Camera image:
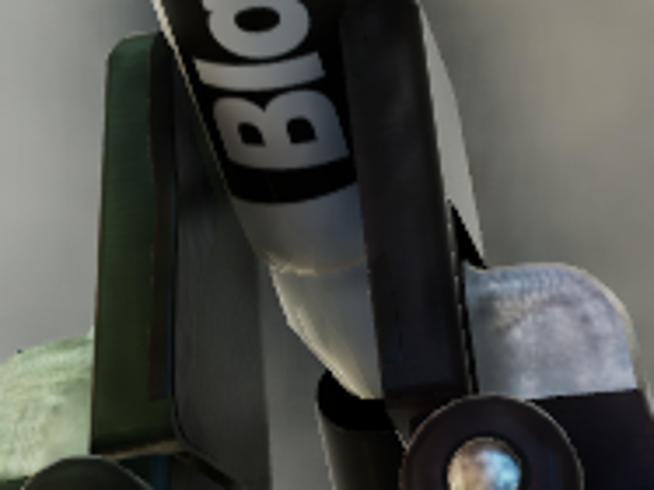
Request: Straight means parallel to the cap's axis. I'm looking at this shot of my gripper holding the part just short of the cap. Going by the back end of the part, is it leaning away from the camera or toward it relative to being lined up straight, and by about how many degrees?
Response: Toward the camera, 3°

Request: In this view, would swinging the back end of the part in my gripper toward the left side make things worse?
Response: Yes

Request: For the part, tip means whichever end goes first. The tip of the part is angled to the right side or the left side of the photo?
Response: It is angled to the right side.

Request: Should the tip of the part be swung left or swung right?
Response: It should be swung left.
